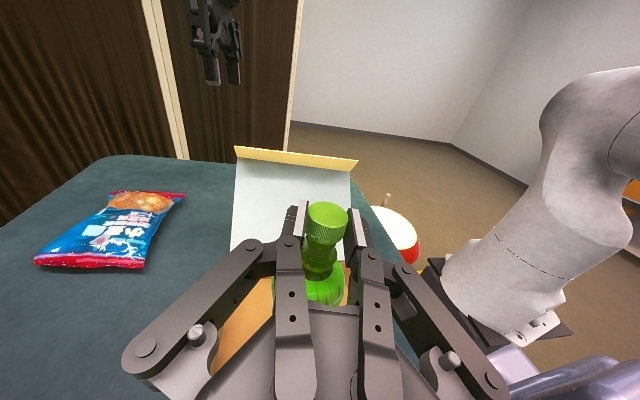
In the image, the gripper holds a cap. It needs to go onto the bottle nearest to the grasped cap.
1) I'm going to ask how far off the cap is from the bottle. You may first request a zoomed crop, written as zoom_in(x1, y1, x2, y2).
zoom_in(260, 170, 360, 270)
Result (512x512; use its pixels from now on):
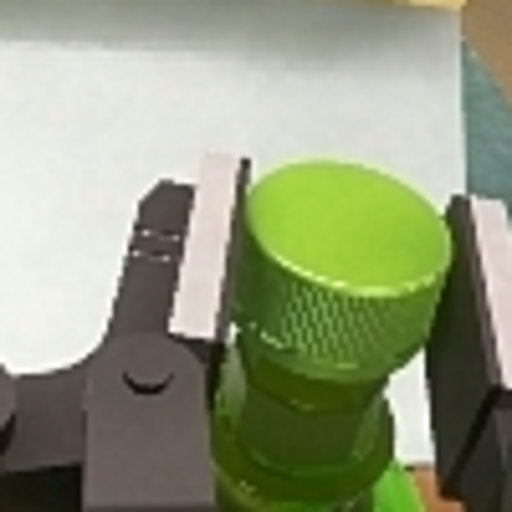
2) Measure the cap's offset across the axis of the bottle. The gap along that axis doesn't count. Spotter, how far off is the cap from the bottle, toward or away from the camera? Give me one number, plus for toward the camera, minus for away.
+1.7 mm
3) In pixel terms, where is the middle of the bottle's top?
(313, 355)
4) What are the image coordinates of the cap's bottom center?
(326, 304)
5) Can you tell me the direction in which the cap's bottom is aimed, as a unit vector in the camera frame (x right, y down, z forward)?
[-0.19, 0.81, 0.55]
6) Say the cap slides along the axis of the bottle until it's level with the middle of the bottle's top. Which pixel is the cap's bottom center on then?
(309, 363)
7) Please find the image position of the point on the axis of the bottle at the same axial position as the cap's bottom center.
(330, 296)
